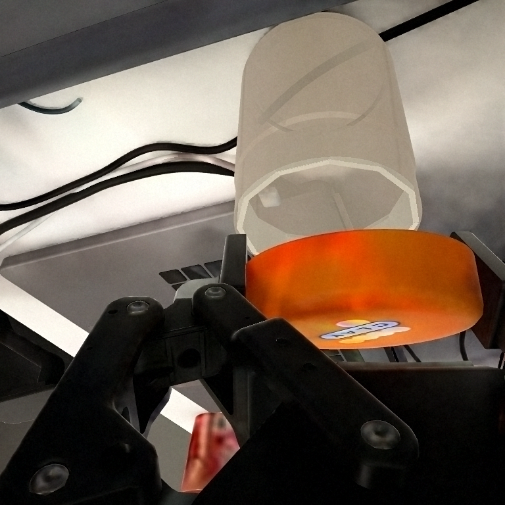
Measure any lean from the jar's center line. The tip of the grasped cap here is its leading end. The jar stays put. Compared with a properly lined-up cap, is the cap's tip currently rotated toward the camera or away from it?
The tip is rotated 15° toward the camera.
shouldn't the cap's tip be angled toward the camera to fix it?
no
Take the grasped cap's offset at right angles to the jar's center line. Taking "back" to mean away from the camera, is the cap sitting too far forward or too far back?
too far forward
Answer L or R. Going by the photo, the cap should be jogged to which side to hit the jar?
L
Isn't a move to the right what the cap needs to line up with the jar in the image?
No
